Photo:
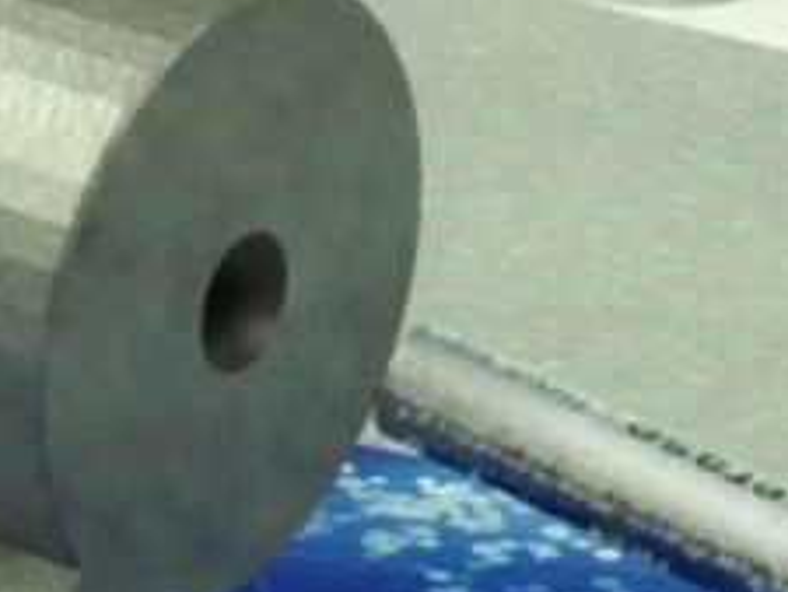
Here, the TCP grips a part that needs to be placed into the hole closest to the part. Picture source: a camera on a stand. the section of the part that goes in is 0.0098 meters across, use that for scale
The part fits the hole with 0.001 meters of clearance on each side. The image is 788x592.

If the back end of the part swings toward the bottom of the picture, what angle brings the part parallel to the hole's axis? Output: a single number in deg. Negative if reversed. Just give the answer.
-7
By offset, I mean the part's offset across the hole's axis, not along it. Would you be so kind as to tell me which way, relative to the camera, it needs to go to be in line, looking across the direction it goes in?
Toward the camera
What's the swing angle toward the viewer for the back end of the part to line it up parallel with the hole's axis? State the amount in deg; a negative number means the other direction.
4
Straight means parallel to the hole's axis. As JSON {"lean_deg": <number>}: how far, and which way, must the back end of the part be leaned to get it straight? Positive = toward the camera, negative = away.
{"lean_deg": 4}
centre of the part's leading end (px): (404, 377)
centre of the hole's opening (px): (244, 302)
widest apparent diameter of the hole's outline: 148 px
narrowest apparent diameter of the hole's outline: 77 px
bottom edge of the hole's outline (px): (221, 373)
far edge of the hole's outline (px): (280, 314)
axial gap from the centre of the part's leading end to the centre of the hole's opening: 13.5 mm
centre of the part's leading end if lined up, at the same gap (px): (386, 348)
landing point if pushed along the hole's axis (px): (263, 331)
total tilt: 8°
